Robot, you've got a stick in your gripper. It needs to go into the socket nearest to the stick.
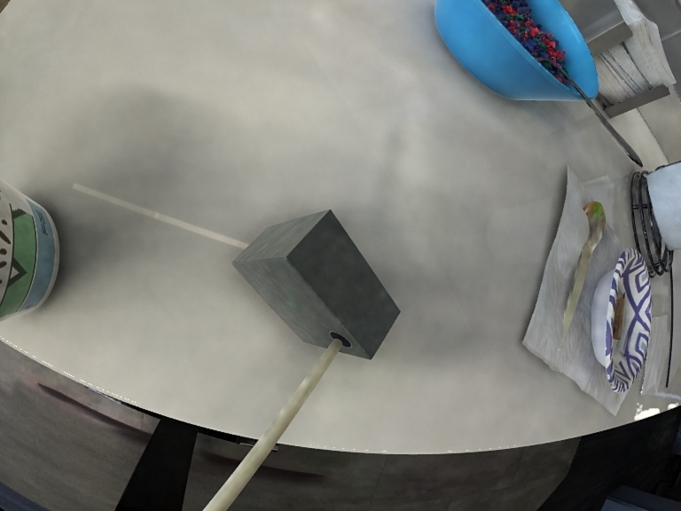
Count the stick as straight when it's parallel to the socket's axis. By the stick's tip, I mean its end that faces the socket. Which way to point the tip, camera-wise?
Toward the camera.
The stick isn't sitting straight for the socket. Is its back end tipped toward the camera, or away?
Toward
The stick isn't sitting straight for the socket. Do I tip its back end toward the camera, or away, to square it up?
Away
